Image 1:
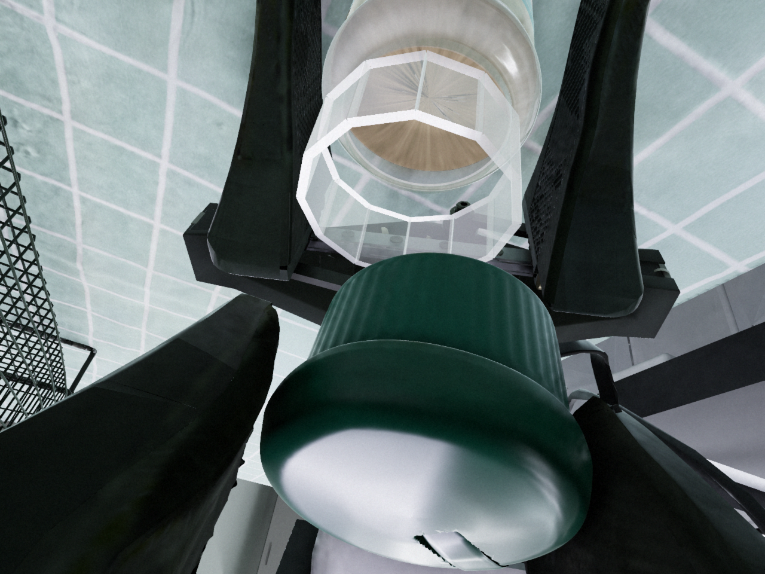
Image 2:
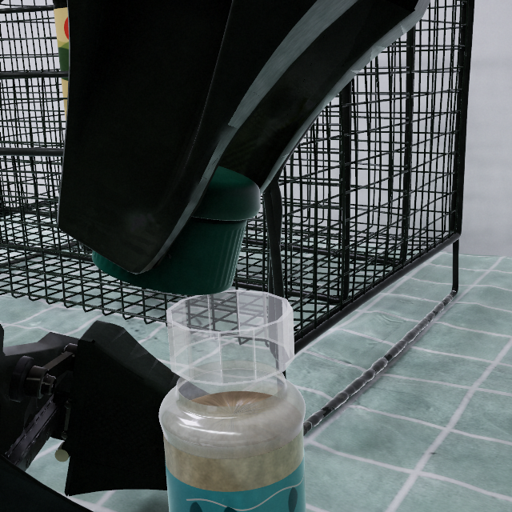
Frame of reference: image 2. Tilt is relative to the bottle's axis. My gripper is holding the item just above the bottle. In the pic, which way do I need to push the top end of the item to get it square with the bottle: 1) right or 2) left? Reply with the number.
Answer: 2
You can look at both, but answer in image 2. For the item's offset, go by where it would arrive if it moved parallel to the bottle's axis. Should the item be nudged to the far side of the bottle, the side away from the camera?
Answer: Yes
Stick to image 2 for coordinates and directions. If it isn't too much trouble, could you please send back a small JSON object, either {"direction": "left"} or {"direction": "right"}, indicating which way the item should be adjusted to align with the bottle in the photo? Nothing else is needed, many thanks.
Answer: {"direction": "right"}
